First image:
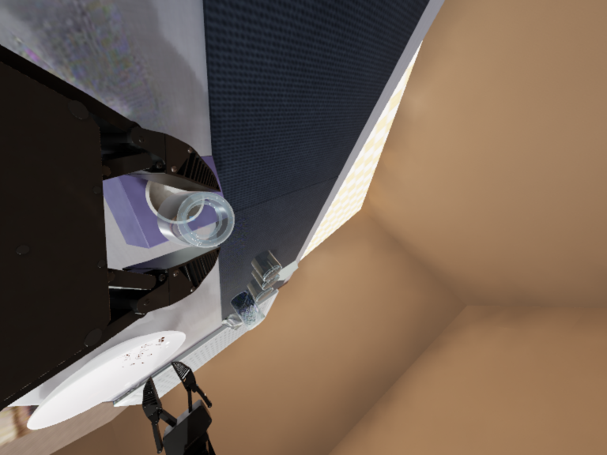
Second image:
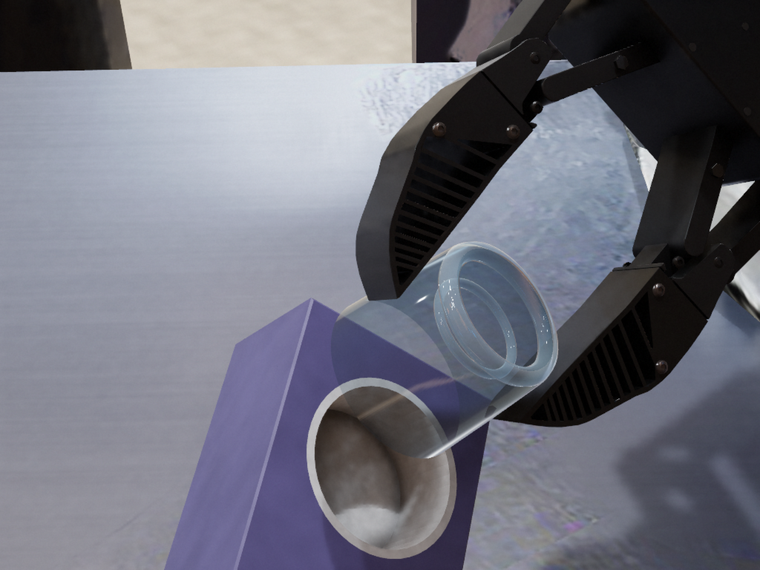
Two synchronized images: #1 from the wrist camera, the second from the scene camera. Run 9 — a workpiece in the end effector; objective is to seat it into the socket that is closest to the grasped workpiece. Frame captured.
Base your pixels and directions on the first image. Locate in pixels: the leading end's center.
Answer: (189, 218)
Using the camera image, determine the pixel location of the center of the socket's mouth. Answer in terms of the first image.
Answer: (178, 196)
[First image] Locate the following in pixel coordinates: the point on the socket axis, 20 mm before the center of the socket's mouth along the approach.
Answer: (190, 195)
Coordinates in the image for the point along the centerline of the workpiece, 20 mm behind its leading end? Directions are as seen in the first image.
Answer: (198, 219)
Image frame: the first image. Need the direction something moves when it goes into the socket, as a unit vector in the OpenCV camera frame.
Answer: [-0.87, -0.04, 0.49]
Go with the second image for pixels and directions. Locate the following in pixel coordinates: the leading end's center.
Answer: (397, 377)
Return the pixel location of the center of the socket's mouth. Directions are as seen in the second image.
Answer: (384, 466)
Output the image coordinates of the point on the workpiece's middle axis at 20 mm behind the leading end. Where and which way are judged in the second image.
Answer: (445, 347)
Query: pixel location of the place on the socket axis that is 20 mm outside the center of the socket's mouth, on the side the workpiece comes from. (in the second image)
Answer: (424, 450)
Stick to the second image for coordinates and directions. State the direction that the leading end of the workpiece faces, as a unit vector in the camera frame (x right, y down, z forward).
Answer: [-0.66, 0.47, 0.59]
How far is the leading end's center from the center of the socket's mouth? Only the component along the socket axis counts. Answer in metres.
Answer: 0.0283 m
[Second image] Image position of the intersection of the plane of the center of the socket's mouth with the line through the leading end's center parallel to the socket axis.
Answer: (342, 404)
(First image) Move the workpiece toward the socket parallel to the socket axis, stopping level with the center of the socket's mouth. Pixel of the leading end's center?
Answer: (173, 218)
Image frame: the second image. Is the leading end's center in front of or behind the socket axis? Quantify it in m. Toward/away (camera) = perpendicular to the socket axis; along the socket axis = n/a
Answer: 0.0053 m in front
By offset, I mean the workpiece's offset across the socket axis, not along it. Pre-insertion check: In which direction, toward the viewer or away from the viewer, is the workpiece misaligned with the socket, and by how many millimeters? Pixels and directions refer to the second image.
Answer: Toward the viewer, 5.3 mm
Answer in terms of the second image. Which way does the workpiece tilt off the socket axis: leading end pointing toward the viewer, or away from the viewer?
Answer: Toward
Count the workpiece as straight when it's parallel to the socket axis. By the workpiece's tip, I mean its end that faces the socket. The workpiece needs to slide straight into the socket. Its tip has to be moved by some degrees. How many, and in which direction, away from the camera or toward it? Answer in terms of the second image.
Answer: 11 degrees, away from the camera.
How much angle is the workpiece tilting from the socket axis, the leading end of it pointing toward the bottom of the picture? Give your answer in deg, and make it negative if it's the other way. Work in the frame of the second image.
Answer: +6
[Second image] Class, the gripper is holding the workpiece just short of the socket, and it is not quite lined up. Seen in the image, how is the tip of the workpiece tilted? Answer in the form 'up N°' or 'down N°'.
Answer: down 6°
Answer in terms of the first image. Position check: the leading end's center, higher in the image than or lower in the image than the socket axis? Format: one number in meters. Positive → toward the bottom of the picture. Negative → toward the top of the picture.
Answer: +0.0219
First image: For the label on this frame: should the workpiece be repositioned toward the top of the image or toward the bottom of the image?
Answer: Top
